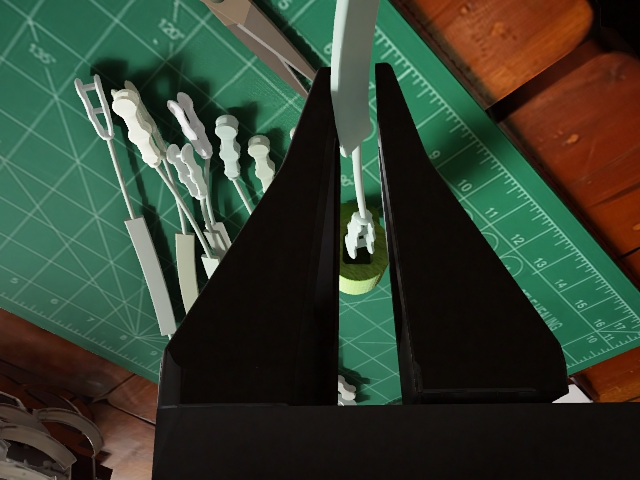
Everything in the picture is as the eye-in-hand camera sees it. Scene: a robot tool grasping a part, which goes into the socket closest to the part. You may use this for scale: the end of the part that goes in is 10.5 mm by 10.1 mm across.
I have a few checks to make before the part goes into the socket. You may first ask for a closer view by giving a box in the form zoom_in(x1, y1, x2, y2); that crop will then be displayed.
zoom_in(310, 210, 410, 310)
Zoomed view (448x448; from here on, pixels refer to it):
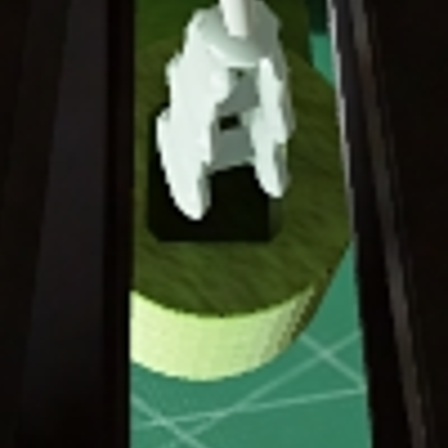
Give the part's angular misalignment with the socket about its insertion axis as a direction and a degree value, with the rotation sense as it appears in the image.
anticlockwise 17.4 deg
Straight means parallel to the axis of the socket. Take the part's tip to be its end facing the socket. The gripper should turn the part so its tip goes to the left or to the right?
So the tip goes to the right.
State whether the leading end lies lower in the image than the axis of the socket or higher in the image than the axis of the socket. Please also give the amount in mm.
Lower, 2 mm
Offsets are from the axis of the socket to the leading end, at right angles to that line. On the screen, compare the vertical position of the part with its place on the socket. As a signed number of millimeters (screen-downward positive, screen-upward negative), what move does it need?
-2 mm
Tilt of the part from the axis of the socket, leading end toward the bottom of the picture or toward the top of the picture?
Down
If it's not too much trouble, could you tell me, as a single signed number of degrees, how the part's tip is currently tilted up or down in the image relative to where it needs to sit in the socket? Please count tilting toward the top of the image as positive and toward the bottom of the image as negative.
-7.9°
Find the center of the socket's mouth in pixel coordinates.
[216, 172]
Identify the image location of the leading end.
[219, 168]
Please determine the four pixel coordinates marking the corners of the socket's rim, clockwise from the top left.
[147, 101], [286, 104], [285, 244], [145, 241]
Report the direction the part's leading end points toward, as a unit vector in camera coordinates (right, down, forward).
[-0.03, 0.37, 0.93]
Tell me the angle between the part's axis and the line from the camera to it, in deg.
22.0°
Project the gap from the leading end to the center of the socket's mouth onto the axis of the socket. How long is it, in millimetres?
Hard to tell from nearly end-on: roughly 0 to 16 mm. A side view would settle it.
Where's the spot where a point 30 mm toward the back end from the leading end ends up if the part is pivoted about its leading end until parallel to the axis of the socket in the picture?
[237, 82]
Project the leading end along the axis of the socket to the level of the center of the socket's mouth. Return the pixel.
[214, 192]
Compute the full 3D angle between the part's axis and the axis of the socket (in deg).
8.4°
